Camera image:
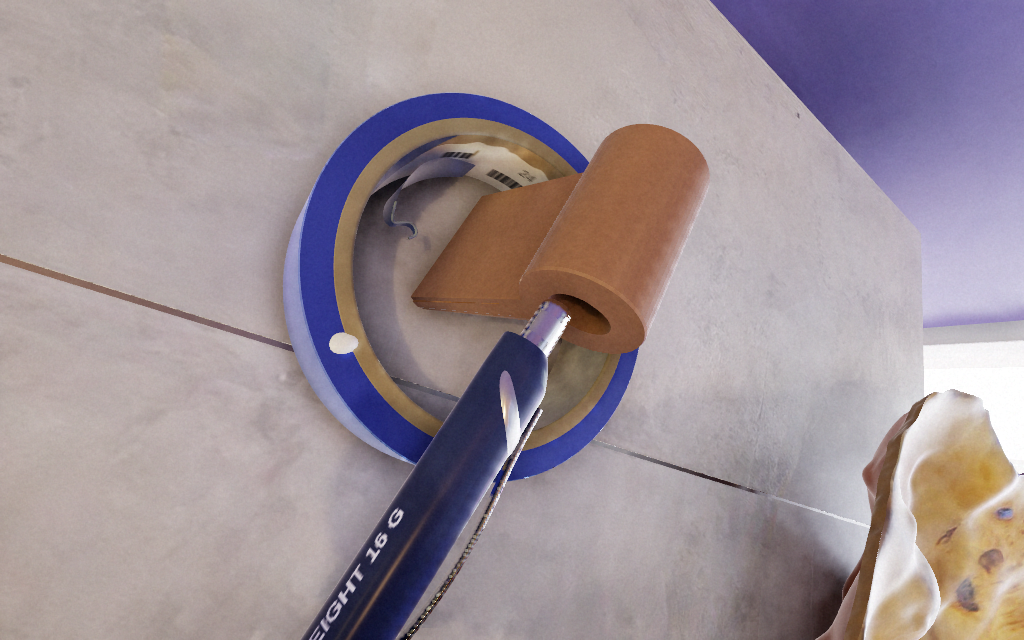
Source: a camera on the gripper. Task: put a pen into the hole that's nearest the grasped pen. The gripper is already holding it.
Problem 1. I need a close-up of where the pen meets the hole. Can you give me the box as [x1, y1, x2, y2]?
[400, 220, 690, 510]
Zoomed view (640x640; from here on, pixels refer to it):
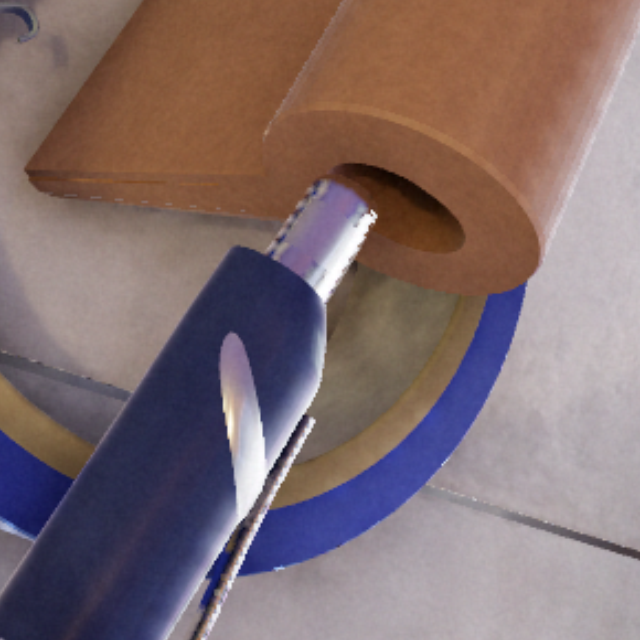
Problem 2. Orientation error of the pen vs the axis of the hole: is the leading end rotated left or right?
right
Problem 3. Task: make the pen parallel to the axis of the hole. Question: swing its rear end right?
yes
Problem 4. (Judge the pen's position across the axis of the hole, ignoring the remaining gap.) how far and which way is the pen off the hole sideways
4 mm left
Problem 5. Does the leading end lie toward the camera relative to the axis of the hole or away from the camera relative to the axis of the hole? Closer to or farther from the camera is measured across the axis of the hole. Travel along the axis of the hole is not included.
toward
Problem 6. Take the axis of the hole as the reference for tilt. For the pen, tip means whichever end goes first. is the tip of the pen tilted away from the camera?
no
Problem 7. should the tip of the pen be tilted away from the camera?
yes
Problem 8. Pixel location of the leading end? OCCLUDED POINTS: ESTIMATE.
(352, 188)
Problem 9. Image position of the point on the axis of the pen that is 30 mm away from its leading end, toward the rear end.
(150, 505)
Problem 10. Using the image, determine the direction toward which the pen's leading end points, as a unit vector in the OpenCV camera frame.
[0.53, -0.80, 0.29]
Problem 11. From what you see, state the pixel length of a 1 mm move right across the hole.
11.6
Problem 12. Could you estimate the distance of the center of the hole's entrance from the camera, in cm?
9.0 cm
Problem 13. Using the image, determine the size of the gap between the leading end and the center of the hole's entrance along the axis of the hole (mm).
2 mm
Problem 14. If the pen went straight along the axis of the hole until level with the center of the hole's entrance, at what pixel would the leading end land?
(362, 170)
